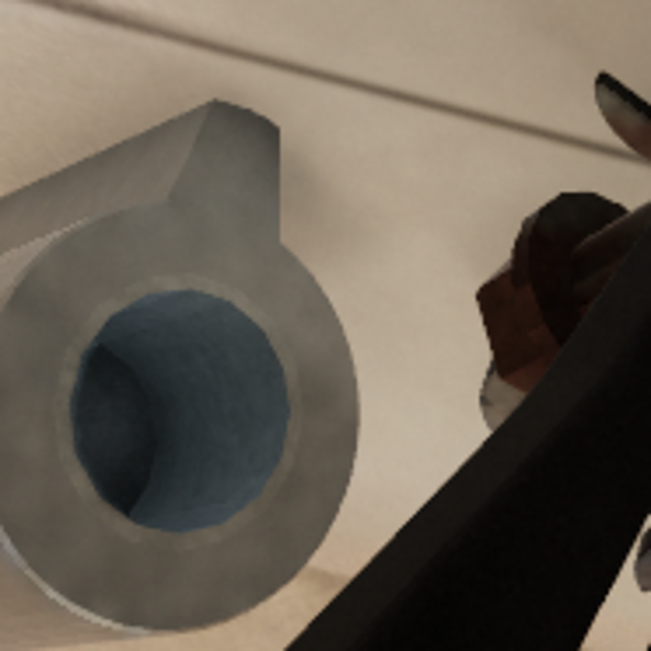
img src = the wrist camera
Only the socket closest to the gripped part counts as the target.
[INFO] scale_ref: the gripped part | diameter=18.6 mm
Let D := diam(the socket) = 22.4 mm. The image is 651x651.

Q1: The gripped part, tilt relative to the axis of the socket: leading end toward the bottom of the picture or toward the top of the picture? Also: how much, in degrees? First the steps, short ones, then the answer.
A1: Leading end at [541, 334]
10 mm back along its center line: [621, 287]
If it were straight, that would be at [622, 313]
The difference has a component of 26.0 px toward the top of the picture
At about 12.07 px/mm, that's 26.0 / 12.07 = 2.2 mm
Its rear end leans asin(2.2 / 10) = 13° that way, so its leading end points toward the bottom of the picture
Final answer: down, 13°
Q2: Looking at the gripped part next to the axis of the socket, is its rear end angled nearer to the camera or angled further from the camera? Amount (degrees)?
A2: further, 5°
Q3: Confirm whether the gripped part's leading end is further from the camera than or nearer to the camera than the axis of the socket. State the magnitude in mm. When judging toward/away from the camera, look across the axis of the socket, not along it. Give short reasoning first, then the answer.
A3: Leading end at [541, 334], socket at [185, 408]
Gap along the axis ≈ 37.1 mm
Pushed straight in, it lands at [294, 396]
Its miss has a component of 109.0 px further from the camera
Scale that way ≈ 9.16 px/mm
Offset = 109.0 / 9.16 = 11.9 mm
Final answer: further, 11.9 mm
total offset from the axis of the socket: 12.0 mm
